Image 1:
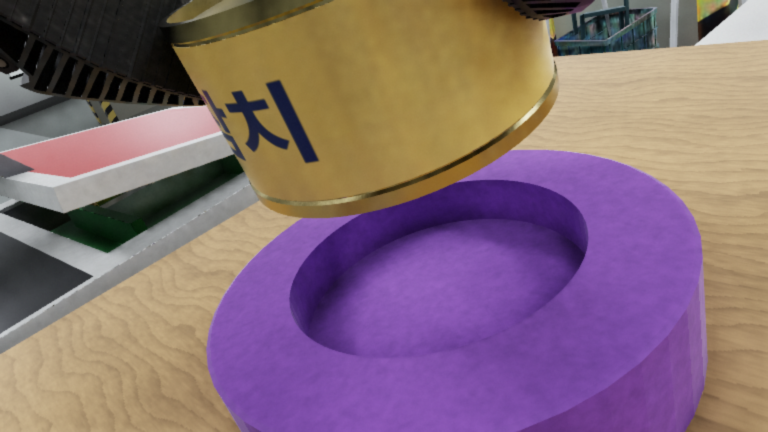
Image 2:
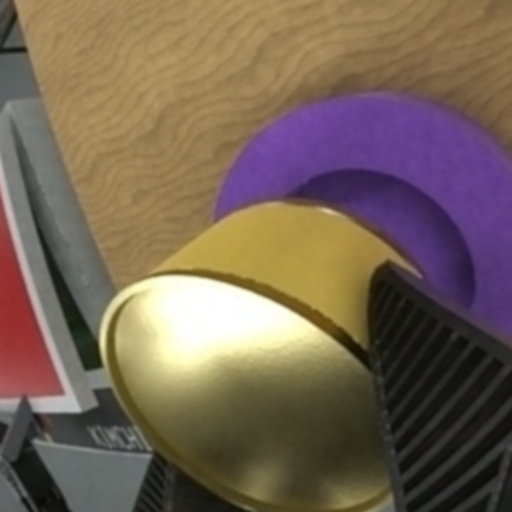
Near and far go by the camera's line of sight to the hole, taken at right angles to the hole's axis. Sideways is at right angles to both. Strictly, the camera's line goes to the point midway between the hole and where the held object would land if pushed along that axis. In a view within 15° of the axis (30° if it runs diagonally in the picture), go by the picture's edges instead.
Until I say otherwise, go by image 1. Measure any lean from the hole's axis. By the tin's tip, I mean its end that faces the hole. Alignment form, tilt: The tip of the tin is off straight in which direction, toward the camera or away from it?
The tip is off straight by 6° away from the camera.

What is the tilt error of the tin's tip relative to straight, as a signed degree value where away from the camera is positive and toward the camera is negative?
+6°

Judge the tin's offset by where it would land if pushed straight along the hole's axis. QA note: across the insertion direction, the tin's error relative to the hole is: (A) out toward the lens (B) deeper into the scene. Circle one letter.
B

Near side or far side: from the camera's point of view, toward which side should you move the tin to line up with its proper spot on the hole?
Near side

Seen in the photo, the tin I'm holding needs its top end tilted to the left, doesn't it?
No

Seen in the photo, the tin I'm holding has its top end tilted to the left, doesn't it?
Yes

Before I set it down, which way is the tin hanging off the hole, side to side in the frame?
Right
